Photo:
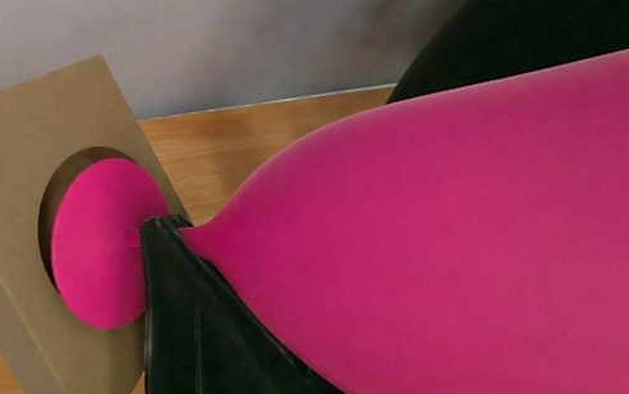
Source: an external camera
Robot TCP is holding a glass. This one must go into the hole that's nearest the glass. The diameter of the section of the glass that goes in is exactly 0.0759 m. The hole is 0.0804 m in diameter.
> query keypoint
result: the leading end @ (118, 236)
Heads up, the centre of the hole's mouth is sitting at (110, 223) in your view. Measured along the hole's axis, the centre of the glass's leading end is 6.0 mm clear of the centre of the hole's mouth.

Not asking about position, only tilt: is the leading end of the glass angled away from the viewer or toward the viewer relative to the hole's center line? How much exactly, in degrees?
1° toward
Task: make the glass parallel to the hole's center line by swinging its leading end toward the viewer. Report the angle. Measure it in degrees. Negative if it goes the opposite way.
-1
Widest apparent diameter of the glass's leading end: 170 px
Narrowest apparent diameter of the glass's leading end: 118 px
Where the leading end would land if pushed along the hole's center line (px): (110, 237)
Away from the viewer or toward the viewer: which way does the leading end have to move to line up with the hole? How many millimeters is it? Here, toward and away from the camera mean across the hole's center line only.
0.8 mm away
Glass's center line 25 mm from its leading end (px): (155, 238)
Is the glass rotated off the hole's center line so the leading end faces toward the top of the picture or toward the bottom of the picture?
Up
